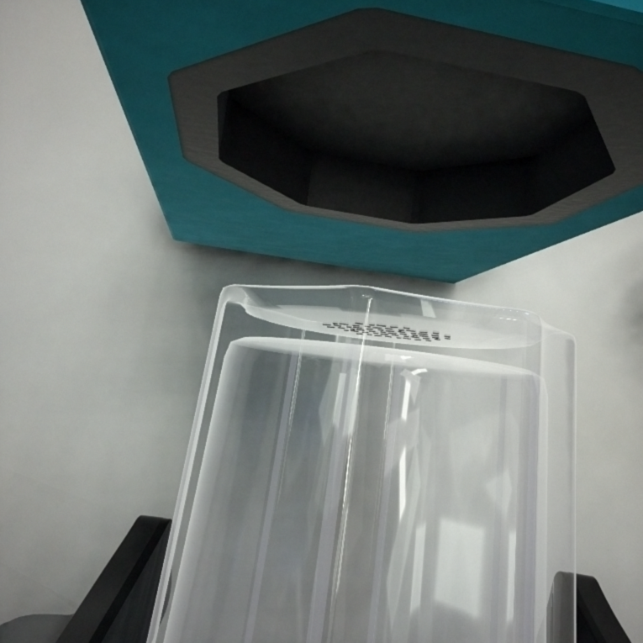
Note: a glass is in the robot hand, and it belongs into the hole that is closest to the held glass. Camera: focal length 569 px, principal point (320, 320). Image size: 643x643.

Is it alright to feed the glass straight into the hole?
Not yet. Shift the glass 7.2 mm toward the viewer. Then slide it straight in.
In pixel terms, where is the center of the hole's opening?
(401, 165)
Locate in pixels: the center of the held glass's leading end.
(387, 316)
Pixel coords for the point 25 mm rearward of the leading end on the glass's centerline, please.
(373, 443)
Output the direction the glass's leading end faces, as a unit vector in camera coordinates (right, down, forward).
[0.12, -0.99, 0.10]
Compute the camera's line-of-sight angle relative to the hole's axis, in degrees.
67.8°
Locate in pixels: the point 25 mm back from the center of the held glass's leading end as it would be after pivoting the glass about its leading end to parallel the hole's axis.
(373, 443)
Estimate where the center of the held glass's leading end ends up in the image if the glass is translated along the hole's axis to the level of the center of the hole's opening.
(402, 179)
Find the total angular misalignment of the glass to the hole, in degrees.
0.5°
